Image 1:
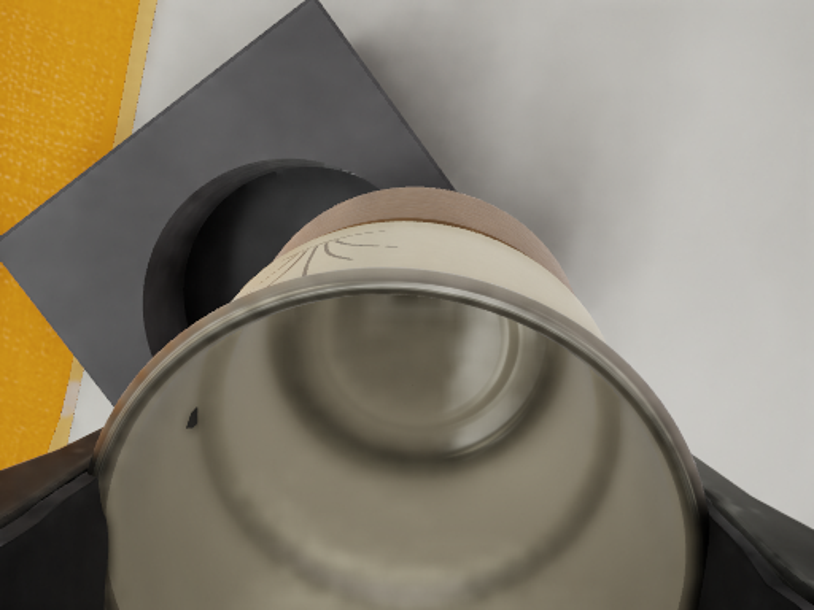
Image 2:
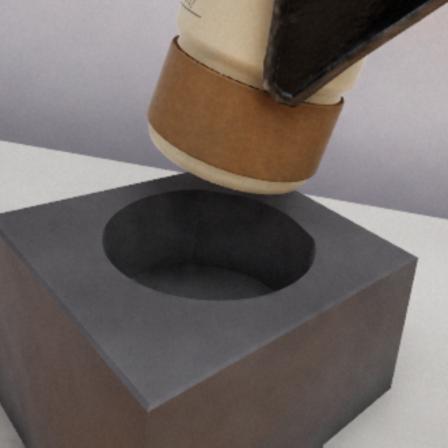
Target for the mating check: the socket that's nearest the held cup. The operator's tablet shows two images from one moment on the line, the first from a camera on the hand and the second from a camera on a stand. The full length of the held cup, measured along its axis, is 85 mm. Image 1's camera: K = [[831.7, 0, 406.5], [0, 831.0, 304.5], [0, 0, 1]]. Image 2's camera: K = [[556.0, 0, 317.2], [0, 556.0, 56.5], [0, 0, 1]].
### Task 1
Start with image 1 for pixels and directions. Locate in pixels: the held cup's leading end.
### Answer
[416, 336]
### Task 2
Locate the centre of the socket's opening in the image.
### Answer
[290, 309]
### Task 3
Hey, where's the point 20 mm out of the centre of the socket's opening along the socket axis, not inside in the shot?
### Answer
[274, 319]
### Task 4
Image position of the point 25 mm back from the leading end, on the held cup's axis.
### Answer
[411, 383]
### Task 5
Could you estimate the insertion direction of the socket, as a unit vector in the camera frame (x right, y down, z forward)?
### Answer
[0.03, -0.11, 0.99]
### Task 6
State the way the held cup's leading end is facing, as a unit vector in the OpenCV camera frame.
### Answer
[0.05, -0.32, 0.95]
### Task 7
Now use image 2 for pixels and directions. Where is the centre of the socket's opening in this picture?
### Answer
[213, 235]
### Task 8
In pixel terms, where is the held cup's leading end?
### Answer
[227, 155]
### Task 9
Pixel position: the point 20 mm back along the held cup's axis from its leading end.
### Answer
[244, 109]
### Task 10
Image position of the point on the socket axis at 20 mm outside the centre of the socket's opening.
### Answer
[220, 181]
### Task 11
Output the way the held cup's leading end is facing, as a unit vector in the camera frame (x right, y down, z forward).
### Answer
[-0.36, 0.92, 0.14]
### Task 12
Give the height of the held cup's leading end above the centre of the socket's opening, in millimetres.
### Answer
17.2
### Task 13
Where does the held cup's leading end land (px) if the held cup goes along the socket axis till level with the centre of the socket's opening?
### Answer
[221, 196]
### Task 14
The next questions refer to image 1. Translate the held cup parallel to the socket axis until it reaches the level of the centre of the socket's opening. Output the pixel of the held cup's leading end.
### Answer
[417, 326]
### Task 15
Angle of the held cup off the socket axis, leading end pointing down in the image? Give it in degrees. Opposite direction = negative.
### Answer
-12
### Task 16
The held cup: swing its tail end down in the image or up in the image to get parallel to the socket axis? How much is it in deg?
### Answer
12° up
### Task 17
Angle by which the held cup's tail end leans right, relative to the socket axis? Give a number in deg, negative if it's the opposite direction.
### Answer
-1
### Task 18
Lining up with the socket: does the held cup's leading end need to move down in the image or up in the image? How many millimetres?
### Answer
4.0 mm up
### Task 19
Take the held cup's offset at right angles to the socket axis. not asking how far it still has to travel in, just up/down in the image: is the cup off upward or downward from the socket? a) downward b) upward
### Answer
a
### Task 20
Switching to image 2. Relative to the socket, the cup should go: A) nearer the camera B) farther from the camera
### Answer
A
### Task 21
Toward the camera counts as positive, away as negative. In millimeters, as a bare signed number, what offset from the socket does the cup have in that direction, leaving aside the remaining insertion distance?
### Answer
-31.0
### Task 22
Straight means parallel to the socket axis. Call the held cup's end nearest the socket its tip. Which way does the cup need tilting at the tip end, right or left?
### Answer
Right
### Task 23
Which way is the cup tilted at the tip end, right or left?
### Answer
Left
